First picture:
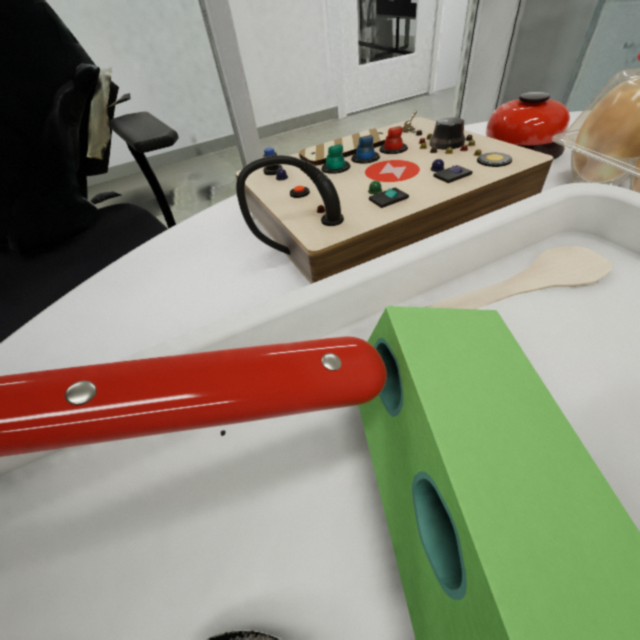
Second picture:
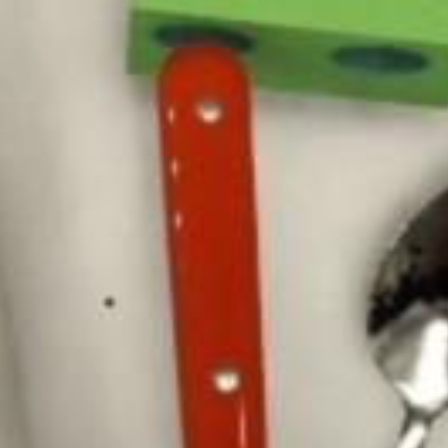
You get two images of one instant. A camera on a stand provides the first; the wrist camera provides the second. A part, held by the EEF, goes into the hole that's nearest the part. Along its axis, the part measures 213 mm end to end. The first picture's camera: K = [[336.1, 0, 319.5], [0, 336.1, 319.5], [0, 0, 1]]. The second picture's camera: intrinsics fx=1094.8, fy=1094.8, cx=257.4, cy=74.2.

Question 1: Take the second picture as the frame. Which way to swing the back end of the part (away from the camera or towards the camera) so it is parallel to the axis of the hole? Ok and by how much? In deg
Away, 1°
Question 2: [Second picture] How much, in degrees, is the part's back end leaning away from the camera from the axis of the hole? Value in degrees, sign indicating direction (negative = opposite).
-1
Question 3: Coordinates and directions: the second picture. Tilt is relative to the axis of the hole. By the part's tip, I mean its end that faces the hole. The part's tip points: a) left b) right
a
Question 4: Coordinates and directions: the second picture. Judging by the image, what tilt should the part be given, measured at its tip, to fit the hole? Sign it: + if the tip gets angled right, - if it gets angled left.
8°
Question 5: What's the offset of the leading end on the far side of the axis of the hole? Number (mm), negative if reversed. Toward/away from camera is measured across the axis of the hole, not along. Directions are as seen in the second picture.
-3.8
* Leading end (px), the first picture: [382, 365]
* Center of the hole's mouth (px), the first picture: [386, 375]
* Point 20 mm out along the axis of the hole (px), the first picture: [317, 377]
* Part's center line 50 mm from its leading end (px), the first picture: [182, 390]
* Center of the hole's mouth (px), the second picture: [203, 39]
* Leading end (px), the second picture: [200, 42]
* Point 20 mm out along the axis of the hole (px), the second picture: [195, 130]
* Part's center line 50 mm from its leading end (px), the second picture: [214, 287]
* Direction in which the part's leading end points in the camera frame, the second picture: [-0.07, -0.92, 0.39]
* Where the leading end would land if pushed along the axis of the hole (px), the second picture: [201, 31]
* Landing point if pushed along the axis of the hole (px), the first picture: [390, 365]
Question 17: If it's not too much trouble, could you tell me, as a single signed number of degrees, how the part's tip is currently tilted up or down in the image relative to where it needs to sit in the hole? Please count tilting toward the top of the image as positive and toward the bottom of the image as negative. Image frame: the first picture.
+6°
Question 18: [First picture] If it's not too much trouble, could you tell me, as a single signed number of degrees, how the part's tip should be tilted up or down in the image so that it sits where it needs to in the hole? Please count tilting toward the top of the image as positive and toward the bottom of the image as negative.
-6°
